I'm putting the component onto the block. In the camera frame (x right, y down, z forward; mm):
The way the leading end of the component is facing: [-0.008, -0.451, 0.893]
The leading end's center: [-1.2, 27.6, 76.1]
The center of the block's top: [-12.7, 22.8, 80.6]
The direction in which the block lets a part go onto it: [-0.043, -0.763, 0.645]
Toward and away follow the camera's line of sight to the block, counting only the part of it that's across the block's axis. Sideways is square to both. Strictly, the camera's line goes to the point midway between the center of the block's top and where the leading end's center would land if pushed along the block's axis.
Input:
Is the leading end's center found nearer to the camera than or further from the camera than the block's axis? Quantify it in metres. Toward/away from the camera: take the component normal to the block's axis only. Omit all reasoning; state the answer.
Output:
Nearer, 0.0012 m
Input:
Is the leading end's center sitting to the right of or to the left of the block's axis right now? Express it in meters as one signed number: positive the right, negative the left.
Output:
0.0111
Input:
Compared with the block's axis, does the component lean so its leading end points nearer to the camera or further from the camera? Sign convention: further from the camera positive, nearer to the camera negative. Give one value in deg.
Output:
22.8
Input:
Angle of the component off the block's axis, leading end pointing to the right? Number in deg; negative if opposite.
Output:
3.5
